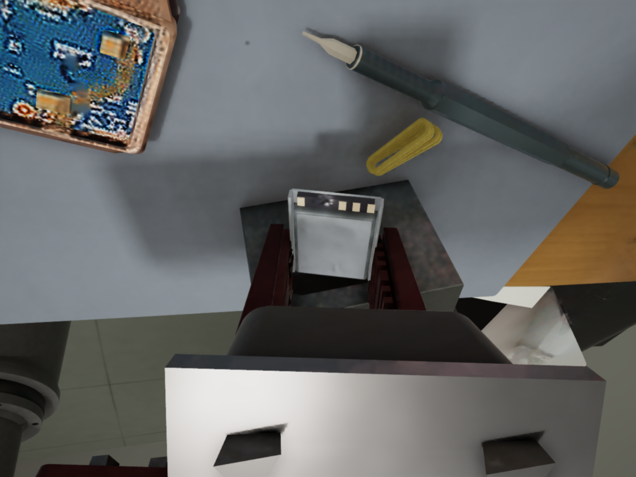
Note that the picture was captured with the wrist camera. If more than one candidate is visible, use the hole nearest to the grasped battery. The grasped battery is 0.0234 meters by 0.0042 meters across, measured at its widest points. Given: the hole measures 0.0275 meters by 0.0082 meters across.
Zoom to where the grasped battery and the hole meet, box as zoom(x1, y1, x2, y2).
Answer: zoom(230, 160, 410, 340)
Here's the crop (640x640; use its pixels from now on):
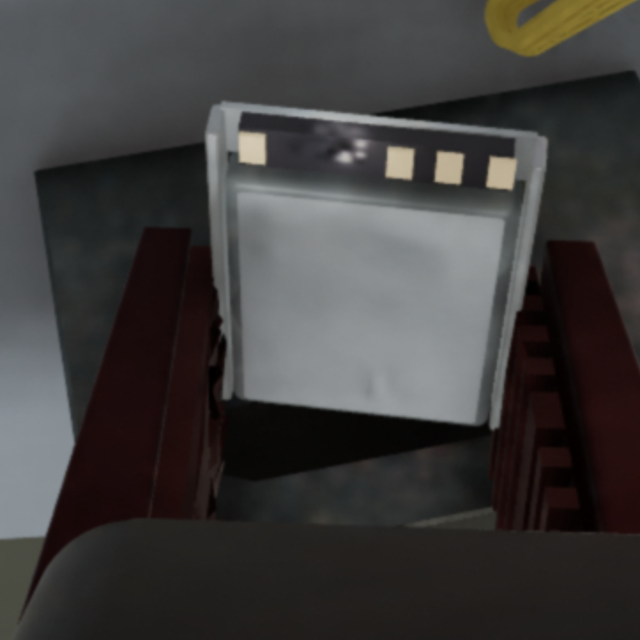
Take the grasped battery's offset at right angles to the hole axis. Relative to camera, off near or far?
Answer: Near
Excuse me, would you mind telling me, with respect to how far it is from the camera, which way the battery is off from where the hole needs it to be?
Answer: Too near the camera
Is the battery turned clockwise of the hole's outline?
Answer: Yes.
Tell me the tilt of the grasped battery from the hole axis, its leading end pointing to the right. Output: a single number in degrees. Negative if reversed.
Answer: -2
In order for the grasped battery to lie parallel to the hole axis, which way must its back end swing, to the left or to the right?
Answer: left
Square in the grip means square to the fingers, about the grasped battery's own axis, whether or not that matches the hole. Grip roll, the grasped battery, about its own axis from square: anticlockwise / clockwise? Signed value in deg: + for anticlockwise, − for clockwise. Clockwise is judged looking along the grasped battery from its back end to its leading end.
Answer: -6
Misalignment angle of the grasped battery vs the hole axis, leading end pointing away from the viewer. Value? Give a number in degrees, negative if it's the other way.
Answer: 0
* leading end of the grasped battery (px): (360, 404)
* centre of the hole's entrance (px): (364, 420)
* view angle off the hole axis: 36°
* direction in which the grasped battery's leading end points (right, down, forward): [-0.01, 0.65, 0.76]
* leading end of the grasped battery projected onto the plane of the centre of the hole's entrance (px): (360, 455)
